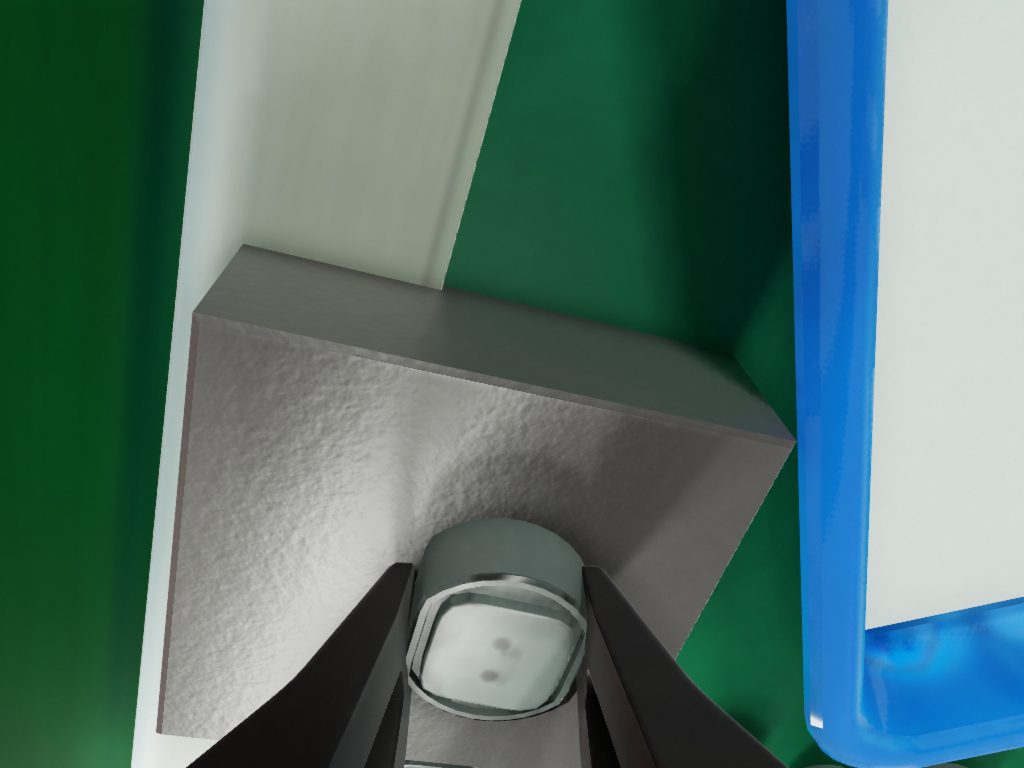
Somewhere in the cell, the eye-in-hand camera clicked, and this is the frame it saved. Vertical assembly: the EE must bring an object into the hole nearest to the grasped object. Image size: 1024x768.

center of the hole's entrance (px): [504, 656]
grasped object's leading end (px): [496, 586]
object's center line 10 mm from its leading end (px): [495, 638]
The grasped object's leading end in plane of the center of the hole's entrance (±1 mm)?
yes
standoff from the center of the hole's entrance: 0.7 mm
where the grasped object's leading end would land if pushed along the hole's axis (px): [496, 582]
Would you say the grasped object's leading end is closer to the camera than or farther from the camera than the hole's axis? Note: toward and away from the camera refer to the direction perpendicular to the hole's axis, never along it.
closer
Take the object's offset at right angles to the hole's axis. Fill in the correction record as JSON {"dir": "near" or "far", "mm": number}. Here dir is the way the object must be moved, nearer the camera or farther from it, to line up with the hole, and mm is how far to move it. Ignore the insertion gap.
{"dir": "far", "mm": 16.3}
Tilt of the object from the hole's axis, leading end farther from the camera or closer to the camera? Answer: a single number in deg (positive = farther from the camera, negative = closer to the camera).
1.1
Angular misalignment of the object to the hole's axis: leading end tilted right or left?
right
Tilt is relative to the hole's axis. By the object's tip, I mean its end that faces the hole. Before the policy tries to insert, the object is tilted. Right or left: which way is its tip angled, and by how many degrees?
Right, 3.7 degrees
